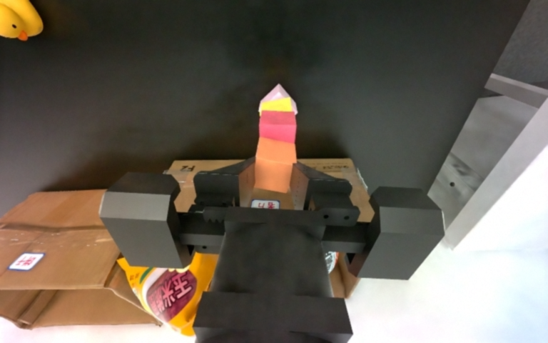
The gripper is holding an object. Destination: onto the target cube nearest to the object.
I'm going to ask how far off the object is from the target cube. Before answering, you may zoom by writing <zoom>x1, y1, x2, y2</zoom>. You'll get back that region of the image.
<zoom>240, 100, 340, 200</zoom>
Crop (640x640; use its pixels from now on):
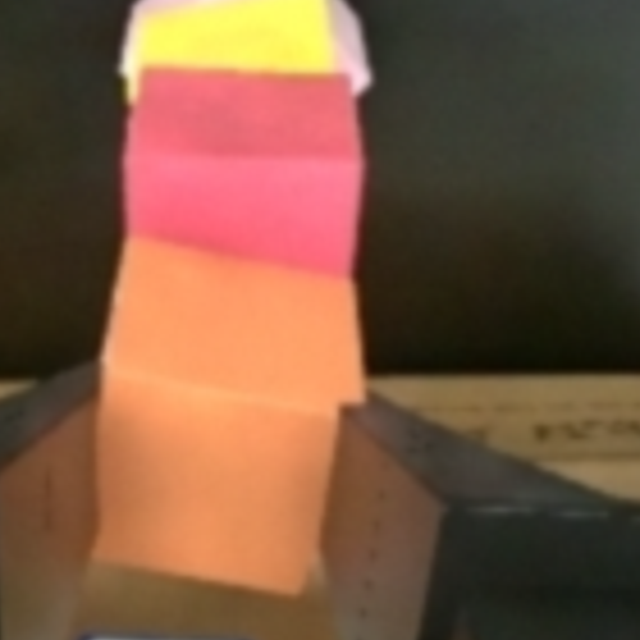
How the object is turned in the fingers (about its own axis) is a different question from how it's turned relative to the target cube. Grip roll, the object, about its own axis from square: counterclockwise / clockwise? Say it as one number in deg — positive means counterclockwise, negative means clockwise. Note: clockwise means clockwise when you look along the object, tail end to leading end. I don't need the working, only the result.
-10
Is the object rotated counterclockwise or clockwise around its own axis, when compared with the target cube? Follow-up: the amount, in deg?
11° clockwise
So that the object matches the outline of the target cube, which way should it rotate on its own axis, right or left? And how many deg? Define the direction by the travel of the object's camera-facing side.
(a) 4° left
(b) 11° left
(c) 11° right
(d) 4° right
b
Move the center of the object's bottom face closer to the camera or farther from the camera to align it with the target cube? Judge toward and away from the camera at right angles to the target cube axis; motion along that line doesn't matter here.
Closer
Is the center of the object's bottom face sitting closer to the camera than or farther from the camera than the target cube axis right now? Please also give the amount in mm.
13.3 mm farther
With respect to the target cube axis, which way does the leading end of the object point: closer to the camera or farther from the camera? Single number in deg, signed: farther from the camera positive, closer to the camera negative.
-1
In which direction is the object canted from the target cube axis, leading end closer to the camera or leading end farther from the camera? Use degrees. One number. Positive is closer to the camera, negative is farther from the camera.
1
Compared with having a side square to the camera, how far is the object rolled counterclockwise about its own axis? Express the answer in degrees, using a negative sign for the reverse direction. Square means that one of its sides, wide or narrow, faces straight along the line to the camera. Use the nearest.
-11
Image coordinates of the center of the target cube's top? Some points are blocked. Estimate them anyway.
(239, 268)
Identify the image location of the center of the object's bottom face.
(217, 346)
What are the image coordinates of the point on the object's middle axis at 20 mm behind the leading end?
(213, 425)
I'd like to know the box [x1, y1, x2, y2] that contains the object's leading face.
[91, 230, 354, 448]
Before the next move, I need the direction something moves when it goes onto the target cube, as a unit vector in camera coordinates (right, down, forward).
[0.02, -0.63, 0.77]
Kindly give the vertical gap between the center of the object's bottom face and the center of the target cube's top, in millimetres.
2.1
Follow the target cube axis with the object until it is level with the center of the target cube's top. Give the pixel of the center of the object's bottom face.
(217, 339)
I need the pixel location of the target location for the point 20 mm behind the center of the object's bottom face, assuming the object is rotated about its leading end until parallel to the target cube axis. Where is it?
(214, 423)
